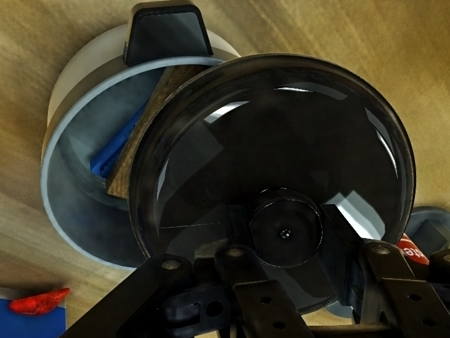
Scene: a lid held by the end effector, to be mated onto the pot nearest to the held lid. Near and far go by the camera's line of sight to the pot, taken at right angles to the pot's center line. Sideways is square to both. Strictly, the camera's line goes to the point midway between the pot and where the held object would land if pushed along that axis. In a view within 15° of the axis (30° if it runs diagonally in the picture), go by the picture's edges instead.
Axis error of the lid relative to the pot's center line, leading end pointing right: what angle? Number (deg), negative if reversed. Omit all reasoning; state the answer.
7
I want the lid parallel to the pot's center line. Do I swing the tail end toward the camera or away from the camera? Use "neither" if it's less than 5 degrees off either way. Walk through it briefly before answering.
If it were straight, the lid would be seen about 47° from end-on
It's seen about 26° from end-on
Its tail end leans 47 - 26 = 21° toward the camera, so its leading end points away from the camera
=> Away
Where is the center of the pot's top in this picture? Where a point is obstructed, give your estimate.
(180,183)
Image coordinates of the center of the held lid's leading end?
(270,198)
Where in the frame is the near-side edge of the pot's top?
(117,74)
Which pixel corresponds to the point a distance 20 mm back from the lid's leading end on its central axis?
(278,219)
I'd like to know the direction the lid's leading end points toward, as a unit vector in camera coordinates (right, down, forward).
[-0.03, -0.37, 0.93]
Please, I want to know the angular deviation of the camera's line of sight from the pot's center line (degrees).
40 degrees
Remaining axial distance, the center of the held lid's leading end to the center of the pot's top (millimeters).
28.0 mm
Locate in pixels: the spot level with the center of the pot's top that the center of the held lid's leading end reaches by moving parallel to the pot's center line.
(248,162)
